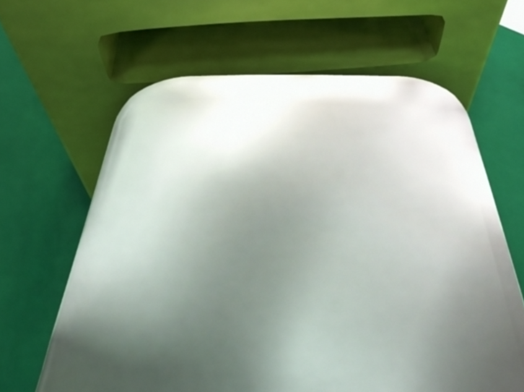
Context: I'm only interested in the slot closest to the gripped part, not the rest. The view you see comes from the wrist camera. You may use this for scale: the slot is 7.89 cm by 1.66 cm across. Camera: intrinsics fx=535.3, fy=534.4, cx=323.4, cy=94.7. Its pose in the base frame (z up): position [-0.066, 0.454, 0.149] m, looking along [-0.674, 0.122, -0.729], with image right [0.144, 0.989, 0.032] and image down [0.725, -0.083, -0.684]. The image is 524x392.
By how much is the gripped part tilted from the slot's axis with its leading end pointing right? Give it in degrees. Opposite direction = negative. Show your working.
Leading end at (294, 88)
50 mm back along its center line: (297, 306)
If it were straight, that would be at (326, 304)
The difference has a component of 29.2 px left
At about 6.07 px/mm, that's 29.2 / 6.07 = 4.8 mm
Its tail end leans asin(4.8 / 50) = 6° that way, so its leading end points right
Answer: 6
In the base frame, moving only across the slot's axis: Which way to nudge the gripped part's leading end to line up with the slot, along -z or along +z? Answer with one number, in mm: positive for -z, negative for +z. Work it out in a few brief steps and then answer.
Move right ≈ -2.3 mm, along [0.00, 1.00, 0.08]
Move to the far side ≈ -5.2 mm, along [0.00, 0.08, -1.00]
z: -2.3 × 0.08 + -5.2 × -1.0 = 5.0 mm
Answer: -5.0
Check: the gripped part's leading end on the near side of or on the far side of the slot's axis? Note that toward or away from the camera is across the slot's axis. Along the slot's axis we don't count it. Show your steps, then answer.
Leading end at (294, 88), slot at (278, 47)
Gap along the axis ≈ 8.7 mm
Pushed straight in, it lands at (290, 62)
Its miss has a component of 16.2 px to the far side
Scale that way ≈ 3.12 px/mm
Offset = 16.2 / 3.12 = 5.2 mm
Answer: far side
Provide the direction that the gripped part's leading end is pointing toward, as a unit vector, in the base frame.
[-1.00, 0.10, 0.00]
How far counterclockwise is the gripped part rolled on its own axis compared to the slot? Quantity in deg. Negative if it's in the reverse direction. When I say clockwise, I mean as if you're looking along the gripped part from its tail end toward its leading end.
0
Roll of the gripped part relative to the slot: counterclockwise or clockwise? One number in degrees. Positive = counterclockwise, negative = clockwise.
0
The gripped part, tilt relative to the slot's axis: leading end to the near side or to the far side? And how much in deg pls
1° to the far side
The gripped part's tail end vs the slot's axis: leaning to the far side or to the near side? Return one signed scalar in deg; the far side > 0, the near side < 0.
-1
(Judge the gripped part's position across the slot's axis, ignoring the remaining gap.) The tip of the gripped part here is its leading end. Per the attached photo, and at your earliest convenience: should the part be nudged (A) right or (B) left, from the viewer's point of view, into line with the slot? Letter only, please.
B
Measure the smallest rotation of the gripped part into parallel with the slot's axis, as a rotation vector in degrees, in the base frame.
[0, 0, 6]
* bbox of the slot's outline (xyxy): [98, 14, 443, 83]
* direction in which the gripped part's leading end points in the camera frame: [-0.05, -0.73, 0.69]
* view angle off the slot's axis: 42°
